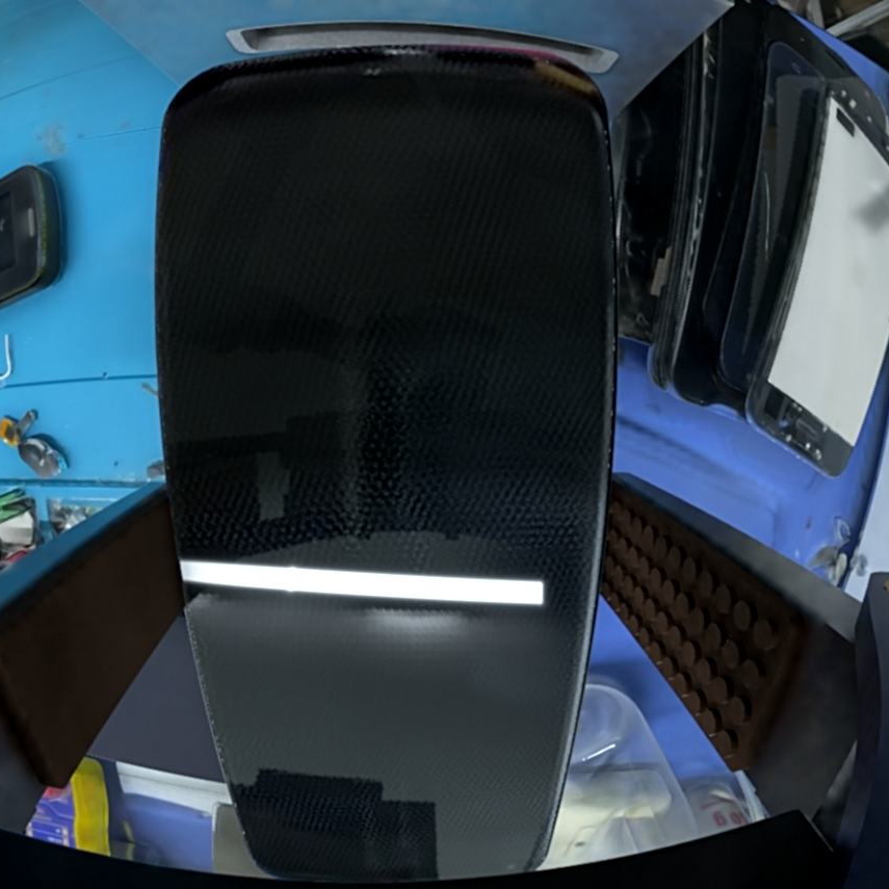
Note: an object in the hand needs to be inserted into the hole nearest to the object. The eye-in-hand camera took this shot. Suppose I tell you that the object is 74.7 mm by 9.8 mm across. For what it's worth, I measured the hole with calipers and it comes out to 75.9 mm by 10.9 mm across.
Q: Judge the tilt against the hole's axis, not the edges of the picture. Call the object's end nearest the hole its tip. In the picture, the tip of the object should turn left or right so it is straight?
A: right
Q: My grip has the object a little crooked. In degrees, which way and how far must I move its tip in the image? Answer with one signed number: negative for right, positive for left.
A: -4.2°
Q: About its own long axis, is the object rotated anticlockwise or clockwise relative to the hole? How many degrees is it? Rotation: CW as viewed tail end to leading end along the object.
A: Clockwise, 0.9°
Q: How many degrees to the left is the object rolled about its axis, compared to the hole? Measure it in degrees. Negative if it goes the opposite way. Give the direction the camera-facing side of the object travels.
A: -0.9
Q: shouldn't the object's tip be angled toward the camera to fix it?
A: yes
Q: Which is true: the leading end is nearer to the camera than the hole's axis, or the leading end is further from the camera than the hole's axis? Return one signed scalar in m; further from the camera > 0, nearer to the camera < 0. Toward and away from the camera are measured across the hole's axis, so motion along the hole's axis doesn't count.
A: -0.0184
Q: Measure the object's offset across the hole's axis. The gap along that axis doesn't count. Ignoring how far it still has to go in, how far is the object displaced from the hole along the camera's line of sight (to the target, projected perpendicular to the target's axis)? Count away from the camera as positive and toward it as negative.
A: -18.4 mm
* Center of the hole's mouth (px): x=421, y=35
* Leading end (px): x=384, y=55
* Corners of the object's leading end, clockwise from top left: x=200, y=63, x=570, y=52, x=557, y=77, x=217, y=86
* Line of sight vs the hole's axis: 57.3°
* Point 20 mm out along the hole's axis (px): x=415, y=110
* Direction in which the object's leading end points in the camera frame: [-0.01, -0.96, -0.29]
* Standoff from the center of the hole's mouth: 0.0169 m
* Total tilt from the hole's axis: 6.2°
